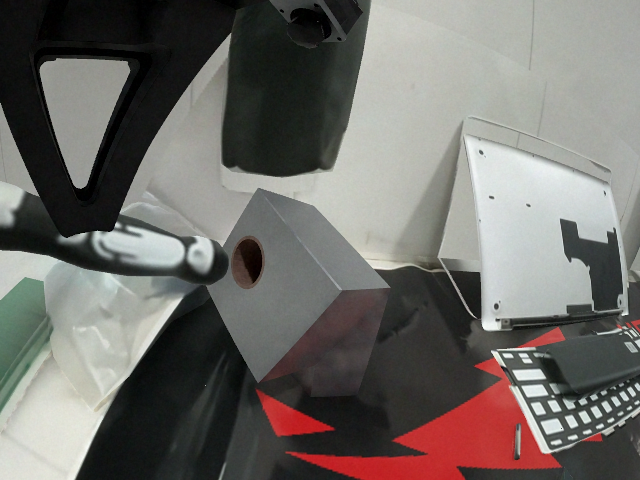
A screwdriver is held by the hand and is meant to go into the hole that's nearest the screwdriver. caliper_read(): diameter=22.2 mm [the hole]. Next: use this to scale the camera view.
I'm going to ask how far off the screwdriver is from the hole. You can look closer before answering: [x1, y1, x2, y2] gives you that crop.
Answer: [80, 130, 330, 380]
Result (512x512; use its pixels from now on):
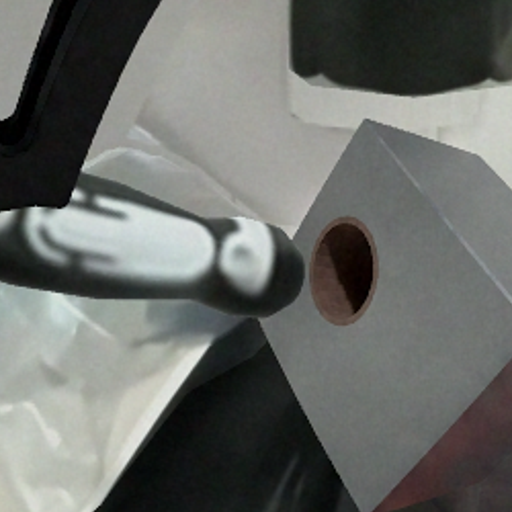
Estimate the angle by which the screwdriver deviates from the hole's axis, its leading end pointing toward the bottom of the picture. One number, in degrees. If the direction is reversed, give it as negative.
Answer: 5
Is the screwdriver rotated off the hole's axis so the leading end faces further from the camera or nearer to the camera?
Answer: further
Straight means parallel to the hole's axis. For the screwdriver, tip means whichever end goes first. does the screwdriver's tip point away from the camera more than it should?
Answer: yes
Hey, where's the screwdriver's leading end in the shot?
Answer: (284, 275)
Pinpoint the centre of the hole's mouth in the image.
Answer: (341, 270)
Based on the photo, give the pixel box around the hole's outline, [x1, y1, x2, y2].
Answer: [313, 222, 373, 319]
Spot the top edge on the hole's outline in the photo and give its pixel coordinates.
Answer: (345, 222)
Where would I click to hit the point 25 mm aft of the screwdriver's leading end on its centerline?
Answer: (184, 256)
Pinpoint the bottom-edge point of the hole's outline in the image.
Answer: (338, 319)
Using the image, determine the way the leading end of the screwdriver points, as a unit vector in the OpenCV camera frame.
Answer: [0.55, 0.20, 0.81]
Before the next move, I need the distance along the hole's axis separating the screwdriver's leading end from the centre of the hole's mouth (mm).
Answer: 15.1 mm
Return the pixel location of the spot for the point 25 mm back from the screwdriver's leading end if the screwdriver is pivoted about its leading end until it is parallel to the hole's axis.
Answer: (180, 266)
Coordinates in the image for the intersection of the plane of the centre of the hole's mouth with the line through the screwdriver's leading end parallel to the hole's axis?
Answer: (338, 279)
